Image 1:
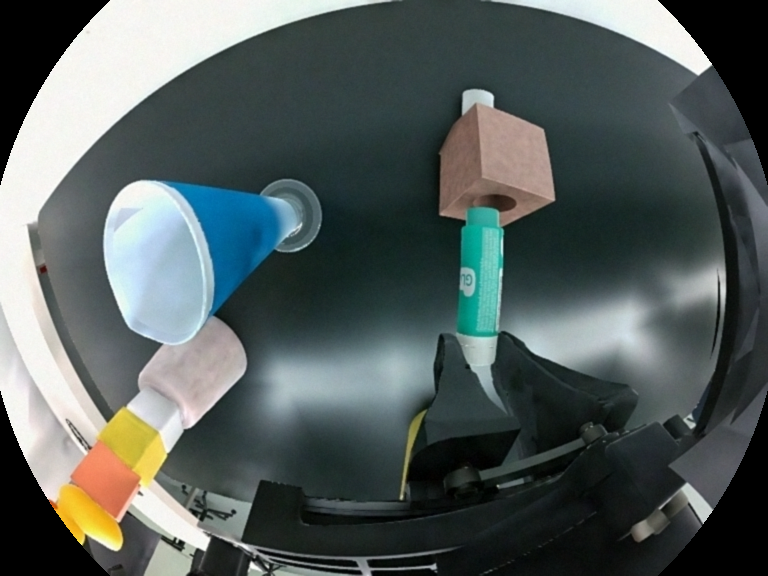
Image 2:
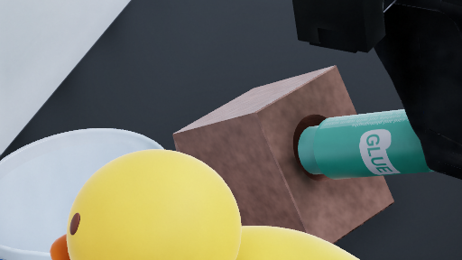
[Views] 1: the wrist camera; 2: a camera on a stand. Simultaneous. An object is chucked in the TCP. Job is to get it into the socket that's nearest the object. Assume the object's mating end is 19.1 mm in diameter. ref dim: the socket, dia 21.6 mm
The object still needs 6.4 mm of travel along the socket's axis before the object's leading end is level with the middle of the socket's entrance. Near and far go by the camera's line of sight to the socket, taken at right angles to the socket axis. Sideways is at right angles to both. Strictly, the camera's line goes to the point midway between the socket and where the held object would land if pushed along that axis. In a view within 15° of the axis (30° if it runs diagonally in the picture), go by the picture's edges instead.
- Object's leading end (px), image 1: (482, 211)
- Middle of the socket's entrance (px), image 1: (495, 203)
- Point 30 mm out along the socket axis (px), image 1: (495, 264)
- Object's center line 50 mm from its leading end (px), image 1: (478, 321)
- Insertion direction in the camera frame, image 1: [0.09, -0.99, 0.09]
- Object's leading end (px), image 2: (314, 150)
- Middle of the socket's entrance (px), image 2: (318, 147)
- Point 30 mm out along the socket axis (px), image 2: (384, 132)
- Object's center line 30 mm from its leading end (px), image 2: (388, 143)
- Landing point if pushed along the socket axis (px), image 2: (300, 153)
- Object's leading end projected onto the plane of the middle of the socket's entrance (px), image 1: (482, 199)

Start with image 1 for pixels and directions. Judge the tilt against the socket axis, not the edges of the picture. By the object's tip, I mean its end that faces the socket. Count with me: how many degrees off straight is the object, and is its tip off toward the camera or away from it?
8 degrees, toward the camera.

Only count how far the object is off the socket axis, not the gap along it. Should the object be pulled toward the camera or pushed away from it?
pushed
